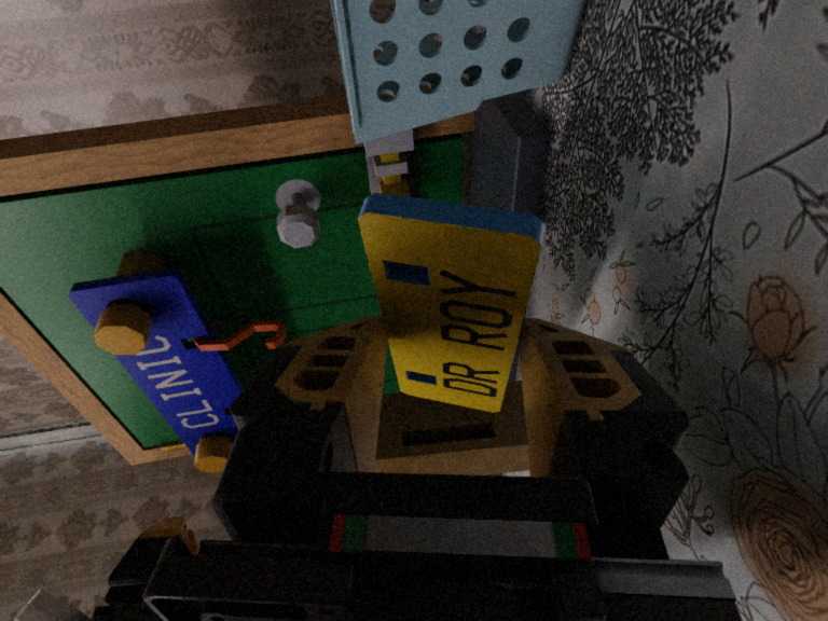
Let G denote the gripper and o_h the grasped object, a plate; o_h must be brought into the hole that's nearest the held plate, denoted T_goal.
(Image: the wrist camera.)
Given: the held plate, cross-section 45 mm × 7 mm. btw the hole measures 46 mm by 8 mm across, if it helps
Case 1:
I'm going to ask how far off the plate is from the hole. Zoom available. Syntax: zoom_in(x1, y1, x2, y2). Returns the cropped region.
zoom_in(140, 0, 640, 500)
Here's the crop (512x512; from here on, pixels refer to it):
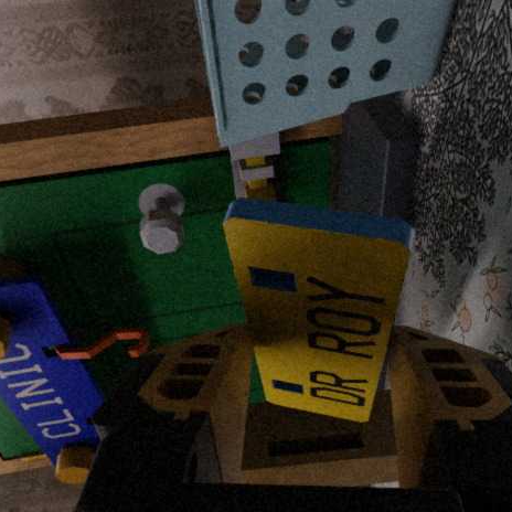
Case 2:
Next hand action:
Swing the plate's back end 12° farther from the camera, pivoting on its leading end. Twist it 19° counterclockwise, as seen from its back end. Shift the plate 1.4 mm left and 2.3 mm closer to the camera. Then slide it straight in.
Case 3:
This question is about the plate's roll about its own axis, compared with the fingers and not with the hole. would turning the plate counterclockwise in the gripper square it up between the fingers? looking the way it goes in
yes
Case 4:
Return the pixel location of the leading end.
(318, 405)
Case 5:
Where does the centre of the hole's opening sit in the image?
(315, 444)
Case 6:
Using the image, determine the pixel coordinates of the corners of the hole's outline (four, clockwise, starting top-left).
(267, 442), (360, 432), (363, 447), (268, 457)
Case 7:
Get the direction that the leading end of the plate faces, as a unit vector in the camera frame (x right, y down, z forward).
[0.07, 0.50, 0.86]
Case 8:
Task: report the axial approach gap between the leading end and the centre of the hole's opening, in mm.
31.5 mm
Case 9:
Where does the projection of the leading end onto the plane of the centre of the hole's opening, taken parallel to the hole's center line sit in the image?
(317, 440)
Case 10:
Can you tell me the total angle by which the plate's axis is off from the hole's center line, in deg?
12°
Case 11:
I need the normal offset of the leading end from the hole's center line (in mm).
2.7 mm
